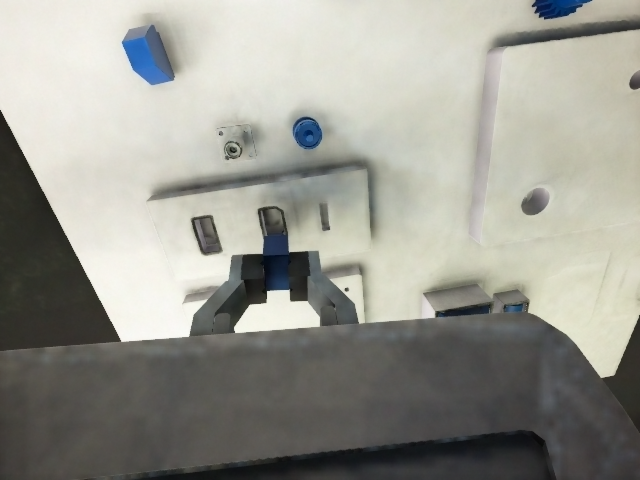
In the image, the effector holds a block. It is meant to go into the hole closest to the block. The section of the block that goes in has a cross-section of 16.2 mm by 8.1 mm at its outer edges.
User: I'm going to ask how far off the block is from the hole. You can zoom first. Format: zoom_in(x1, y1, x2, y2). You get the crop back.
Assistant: zoom_in(230, 170, 340, 280)
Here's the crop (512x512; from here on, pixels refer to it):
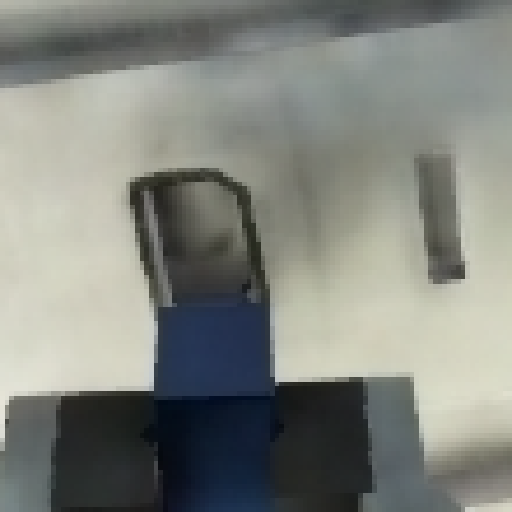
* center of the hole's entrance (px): (202, 260)
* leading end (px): (220, 354)
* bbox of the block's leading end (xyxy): [179, 292, 258, 413]
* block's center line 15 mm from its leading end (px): (219, 434)
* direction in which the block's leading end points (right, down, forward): [-0.11, -0.54, 0.83]
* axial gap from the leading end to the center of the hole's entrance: 14.1 mm
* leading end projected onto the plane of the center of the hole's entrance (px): (219, 300)
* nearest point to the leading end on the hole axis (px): (201, 312)

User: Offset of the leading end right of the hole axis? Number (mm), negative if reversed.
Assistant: +2.0

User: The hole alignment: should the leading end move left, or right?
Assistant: left

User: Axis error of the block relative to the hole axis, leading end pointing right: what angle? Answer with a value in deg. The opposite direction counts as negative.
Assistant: +0.4

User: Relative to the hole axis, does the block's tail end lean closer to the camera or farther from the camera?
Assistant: farther

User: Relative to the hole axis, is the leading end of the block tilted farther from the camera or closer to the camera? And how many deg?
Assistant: 6.6° closer

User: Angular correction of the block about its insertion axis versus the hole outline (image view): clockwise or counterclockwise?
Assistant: counterclockwise

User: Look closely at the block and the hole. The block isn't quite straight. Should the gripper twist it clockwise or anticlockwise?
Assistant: anticlockwise

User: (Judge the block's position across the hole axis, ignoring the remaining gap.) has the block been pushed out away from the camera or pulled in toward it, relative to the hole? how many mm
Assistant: pushed out away from the camera, 5.2 mm
